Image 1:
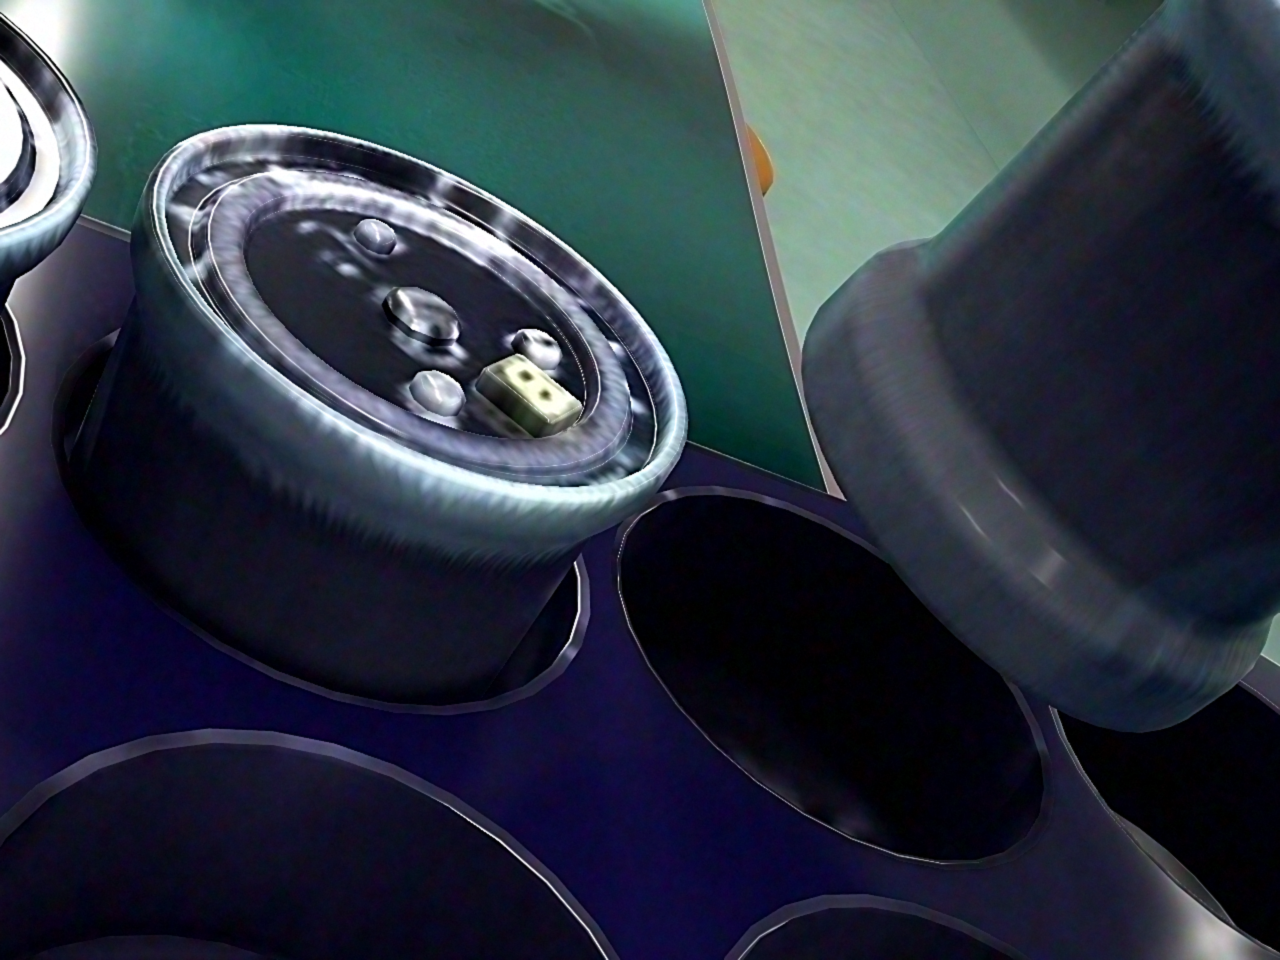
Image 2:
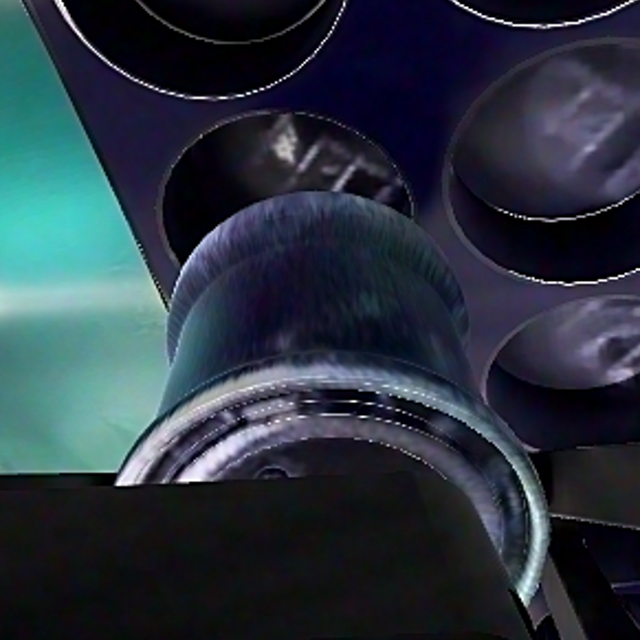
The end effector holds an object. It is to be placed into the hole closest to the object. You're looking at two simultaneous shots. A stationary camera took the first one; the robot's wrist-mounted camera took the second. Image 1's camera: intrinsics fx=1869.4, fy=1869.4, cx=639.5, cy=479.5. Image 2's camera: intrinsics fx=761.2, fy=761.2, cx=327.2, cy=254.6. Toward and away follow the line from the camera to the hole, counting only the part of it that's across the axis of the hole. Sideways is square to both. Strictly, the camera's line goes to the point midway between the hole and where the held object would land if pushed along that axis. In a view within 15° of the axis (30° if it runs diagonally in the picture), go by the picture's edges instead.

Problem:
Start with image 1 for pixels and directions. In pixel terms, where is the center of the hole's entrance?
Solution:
(835, 663)
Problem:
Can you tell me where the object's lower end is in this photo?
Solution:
(1006, 502)
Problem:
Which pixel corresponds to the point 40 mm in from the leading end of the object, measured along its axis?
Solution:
(1241, 306)
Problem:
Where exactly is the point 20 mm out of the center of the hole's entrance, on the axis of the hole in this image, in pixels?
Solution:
(909, 566)
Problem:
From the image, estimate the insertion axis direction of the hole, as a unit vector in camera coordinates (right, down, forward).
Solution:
[-0.48, 0.73, 0.48]
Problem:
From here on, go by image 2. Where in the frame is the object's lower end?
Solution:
(317, 323)
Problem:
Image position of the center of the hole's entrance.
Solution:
(286, 227)
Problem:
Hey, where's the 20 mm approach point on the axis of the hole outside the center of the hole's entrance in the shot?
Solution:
(276, 268)
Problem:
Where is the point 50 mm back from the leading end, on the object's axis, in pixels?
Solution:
(323, 465)
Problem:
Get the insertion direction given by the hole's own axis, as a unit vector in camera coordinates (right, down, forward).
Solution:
[0.09, -0.58, 0.81]
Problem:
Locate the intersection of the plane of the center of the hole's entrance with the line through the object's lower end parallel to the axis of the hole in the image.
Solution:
(332, 228)
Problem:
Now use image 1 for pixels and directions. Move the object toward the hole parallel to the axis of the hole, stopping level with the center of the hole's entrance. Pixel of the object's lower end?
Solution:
(836, 719)
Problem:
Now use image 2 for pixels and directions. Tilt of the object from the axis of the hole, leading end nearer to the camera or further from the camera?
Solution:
further
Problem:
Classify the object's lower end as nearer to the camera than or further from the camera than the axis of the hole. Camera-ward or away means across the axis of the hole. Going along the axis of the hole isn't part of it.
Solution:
nearer
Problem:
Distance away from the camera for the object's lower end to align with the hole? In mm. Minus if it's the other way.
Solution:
2.6
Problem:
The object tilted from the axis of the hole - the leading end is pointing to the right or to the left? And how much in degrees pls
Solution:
left, 5°
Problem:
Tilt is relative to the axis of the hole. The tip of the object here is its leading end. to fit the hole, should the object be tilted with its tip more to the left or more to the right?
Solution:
right
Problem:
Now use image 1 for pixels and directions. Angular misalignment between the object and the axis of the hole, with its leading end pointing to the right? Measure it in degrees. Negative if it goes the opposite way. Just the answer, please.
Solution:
-11
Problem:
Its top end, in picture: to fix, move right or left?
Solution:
left
